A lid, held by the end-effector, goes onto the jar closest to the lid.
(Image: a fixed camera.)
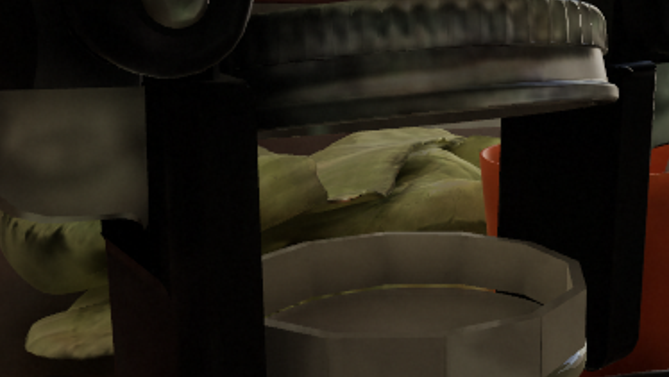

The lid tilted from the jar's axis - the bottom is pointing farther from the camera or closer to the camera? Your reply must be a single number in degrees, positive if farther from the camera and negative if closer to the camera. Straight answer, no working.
-9
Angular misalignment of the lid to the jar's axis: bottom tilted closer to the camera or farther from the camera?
Closer
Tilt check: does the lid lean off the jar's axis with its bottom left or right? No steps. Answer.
Right
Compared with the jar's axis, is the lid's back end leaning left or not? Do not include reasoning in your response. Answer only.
Yes
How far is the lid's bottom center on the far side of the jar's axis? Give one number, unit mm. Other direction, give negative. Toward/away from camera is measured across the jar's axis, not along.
0.4
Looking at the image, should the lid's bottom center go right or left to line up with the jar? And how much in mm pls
0.0 mm
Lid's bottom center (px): (407, 124)
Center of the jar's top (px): (408, 274)
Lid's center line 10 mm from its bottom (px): (398, 29)
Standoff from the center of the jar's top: 16.2 mm
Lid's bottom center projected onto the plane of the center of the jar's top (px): (408, 273)
